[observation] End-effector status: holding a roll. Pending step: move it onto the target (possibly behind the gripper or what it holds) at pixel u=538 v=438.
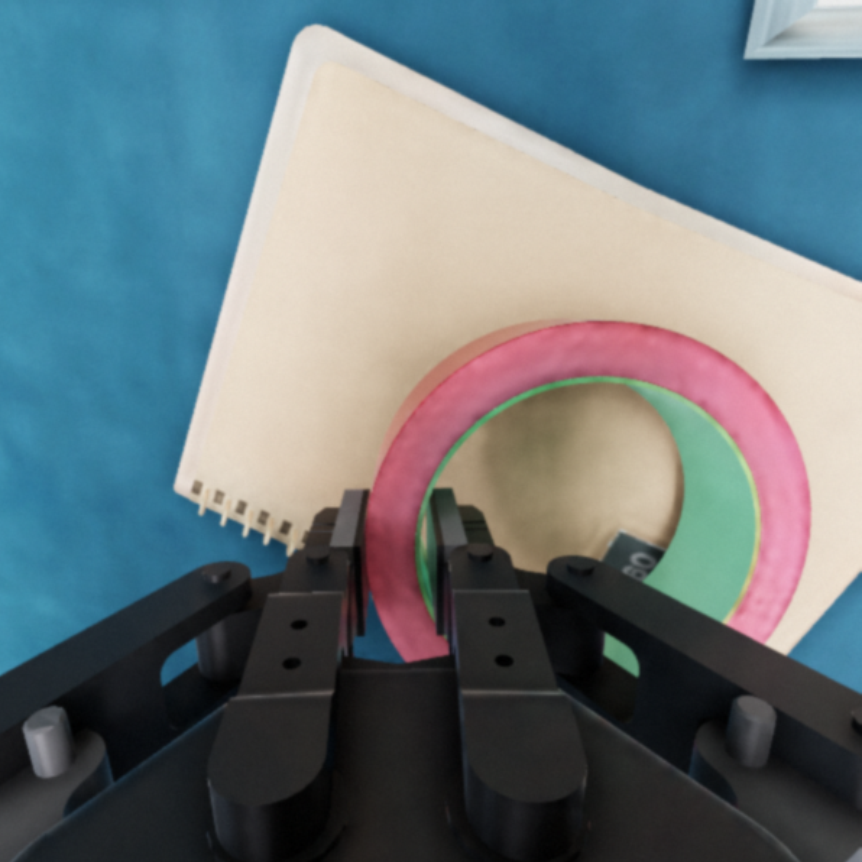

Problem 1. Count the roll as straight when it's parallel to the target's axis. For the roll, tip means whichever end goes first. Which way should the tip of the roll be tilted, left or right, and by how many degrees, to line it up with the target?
Right, 11 degrees
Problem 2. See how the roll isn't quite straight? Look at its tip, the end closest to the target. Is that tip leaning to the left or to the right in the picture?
Left
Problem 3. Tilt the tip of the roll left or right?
Right
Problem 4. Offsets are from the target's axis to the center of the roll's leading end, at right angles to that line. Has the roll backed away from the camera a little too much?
Yes
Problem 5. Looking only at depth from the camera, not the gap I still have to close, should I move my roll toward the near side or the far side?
Toward the near side.
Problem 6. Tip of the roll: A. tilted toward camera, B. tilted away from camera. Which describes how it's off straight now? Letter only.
B
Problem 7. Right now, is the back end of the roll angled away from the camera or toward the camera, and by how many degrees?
Toward the camera, 5 degrees
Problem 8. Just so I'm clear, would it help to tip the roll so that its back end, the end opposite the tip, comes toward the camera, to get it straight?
No
